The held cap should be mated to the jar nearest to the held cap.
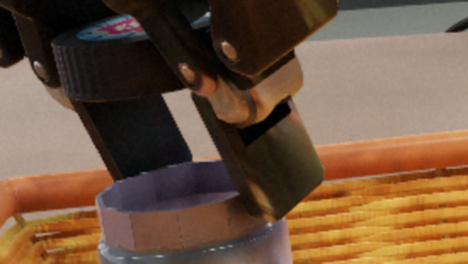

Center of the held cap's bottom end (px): (169, 71)
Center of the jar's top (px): (185, 183)
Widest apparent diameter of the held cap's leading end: 210 px
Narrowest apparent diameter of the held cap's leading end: 39 px
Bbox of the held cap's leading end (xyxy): [64, 45, 269, 102]
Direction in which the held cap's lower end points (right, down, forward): [0.15, 0.96, 0.24]
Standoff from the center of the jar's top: 29.6 mm
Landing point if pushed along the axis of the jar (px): (186, 182)
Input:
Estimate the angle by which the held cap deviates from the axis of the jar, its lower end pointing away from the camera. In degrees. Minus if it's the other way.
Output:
+1
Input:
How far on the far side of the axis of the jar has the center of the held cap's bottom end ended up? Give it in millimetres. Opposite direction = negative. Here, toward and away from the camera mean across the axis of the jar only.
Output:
+0.6
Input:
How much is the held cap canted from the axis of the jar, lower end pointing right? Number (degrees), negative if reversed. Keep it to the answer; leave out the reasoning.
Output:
+3
